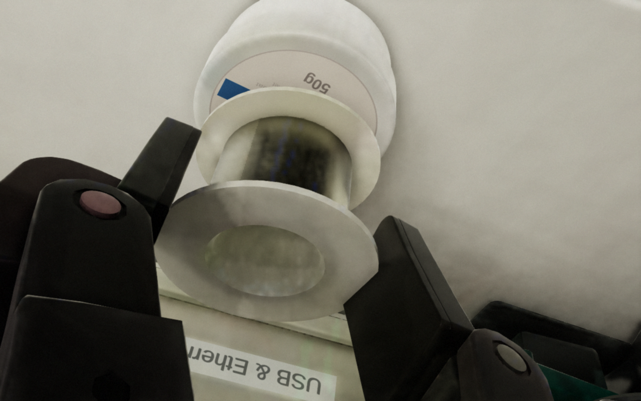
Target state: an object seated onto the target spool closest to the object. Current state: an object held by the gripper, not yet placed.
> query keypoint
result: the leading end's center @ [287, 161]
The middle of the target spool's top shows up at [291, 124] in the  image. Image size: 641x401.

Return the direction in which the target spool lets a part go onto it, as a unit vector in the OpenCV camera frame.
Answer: [0.11, -0.69, 0.72]
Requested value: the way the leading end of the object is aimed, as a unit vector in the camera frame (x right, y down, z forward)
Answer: [0.10, -0.70, 0.71]
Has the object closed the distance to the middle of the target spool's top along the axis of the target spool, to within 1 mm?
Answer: no
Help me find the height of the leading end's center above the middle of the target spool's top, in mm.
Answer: 27.8
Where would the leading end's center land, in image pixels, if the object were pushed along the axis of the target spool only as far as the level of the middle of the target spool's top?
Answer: [303, 97]
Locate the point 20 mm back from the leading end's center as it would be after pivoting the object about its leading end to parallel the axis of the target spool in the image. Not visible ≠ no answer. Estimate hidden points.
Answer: [273, 220]
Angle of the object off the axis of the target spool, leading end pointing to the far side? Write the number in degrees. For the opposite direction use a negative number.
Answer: -1
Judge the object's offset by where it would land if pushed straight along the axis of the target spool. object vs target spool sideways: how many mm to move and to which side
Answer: 1.4 mm, left
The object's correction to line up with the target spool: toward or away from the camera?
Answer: Away
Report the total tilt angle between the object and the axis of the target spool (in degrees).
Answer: 1
